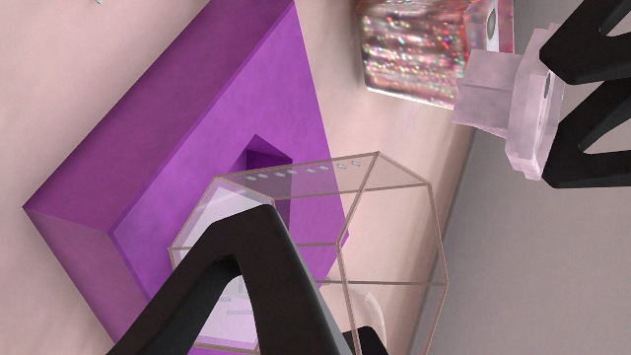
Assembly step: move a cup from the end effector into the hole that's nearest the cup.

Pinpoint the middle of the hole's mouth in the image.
(252, 220)

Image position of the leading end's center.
(233, 266)

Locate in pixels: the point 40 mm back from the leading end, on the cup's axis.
(385, 267)

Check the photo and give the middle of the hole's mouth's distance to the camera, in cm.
19.6 cm

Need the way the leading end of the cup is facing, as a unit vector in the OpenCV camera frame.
[-0.83, 0.06, 0.55]

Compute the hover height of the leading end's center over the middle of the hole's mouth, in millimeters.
7.1 mm

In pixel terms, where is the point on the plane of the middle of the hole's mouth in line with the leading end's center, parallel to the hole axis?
(208, 259)

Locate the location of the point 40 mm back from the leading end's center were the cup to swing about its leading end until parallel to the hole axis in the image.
(393, 314)

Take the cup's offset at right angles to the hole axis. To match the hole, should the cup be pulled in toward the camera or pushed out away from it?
Pushed out

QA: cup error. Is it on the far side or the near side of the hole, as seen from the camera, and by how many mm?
Near side, 15.4 mm

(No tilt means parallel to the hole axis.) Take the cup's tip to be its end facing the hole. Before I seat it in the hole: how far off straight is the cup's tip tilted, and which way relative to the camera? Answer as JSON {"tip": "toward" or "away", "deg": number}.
{"tip": "away", "deg": 11}

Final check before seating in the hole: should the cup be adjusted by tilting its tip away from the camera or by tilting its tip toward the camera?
It should be adjusted by tilting its tip 11° toward the camera.

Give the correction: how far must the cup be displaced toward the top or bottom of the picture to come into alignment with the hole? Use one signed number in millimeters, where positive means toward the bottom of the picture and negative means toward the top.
-12.1 mm

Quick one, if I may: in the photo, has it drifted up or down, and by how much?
Down, 12.1 mm
